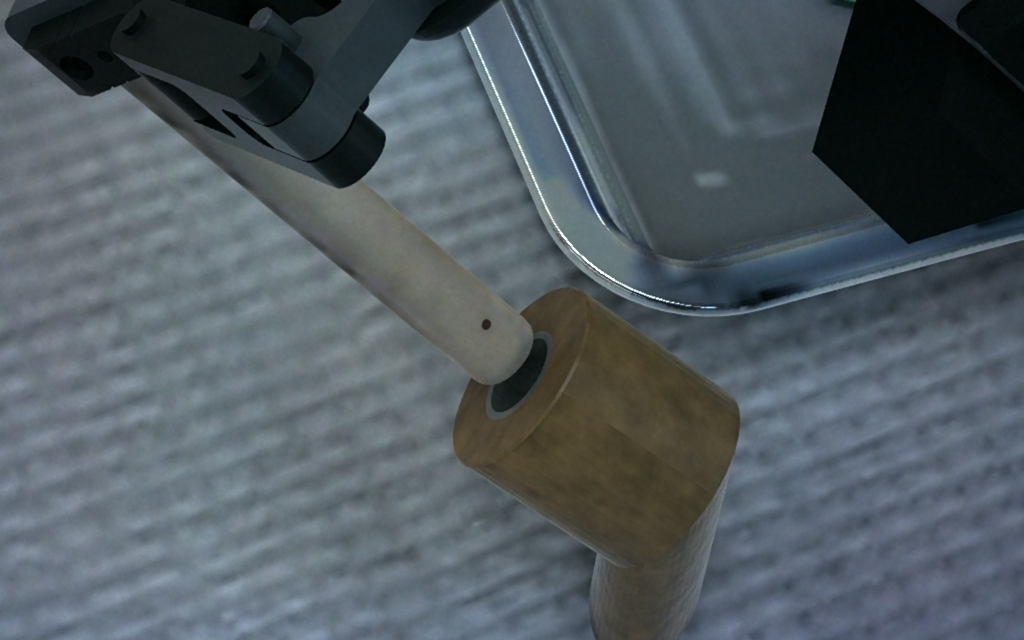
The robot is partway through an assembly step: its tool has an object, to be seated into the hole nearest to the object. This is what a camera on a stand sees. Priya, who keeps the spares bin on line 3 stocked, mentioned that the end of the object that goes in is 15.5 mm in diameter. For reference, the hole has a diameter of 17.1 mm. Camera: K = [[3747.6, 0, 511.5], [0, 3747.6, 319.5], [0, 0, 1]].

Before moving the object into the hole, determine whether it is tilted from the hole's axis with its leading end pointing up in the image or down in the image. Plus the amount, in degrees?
down, 5.0°
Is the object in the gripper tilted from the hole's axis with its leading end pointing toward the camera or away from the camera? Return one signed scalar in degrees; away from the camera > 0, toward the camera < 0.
7.0
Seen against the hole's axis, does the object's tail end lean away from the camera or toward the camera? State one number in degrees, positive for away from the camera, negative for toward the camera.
-7.0
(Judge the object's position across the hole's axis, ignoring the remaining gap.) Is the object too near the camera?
No
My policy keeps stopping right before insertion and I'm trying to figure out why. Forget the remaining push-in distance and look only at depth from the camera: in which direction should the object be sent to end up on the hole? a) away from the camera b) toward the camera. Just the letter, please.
b
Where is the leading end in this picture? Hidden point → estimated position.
(509, 357)
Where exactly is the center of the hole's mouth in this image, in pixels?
(519, 375)
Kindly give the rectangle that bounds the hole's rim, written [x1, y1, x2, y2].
[490, 338, 547, 412]
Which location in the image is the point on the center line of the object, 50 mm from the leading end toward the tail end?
(335, 211)
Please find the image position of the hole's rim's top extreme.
(543, 339)
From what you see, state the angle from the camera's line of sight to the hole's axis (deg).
66.7°
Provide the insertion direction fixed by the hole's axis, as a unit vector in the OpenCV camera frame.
[0.76, 0.52, 0.39]
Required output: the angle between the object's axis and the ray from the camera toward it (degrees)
60.1°
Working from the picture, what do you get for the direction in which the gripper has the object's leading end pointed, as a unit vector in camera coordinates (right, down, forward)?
[0.66, 0.56, 0.49]
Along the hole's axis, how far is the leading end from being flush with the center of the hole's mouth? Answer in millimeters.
3.2 mm
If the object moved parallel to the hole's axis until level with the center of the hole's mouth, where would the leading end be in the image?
(521, 365)
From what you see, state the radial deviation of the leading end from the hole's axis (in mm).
2.5 mm
